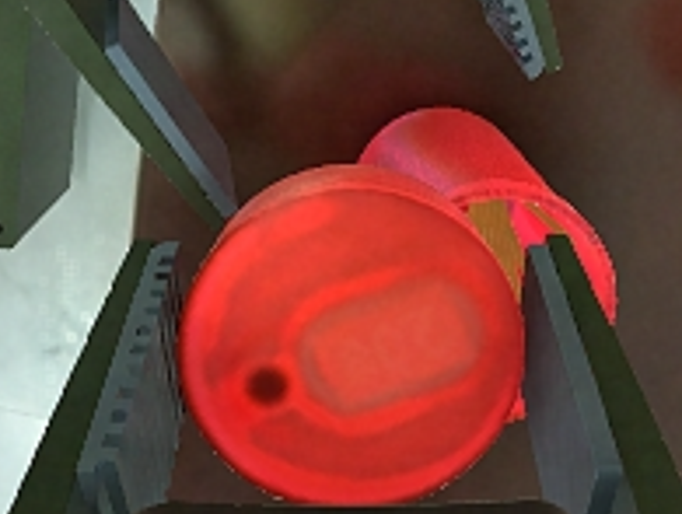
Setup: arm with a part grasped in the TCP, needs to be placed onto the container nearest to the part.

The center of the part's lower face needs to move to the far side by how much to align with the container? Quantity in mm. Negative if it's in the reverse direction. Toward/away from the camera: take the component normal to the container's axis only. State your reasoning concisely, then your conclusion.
Leading end at [350, 316], container at [492, 316]
Gap along the axis ≈ 8.5 mm
Pushed straight on, it lands at [349, 295]
Its miss has a component of 57.1 px to the near side
Scale that way ≈ 5.01 px/mm
Offset = 57.1 / 5.01 = 11.4 mm
Answer: 11.4
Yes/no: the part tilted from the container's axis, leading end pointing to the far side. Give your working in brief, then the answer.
If it were straight, the part would be seen about 26° from end-on
It's seen about 17° from end-on
Its rear end leans 26 - 17 = 9° to the near side, so its leading end points to the far side
Answer: yes
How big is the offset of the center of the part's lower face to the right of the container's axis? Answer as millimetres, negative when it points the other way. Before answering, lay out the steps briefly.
Leading end at [350, 316], container at [492, 316]
Gap along the axis ≈ 8.5 mm
Pushed straight on, it lands at [349, 295]
Its miss has a component of 134.0 px left
Scale that way ≈ 5.6 px/mm
Offset = 134.0 / 5.6 = 23.9 mm
Answer: -23.9
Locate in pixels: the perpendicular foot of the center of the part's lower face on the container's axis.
[501, 337]
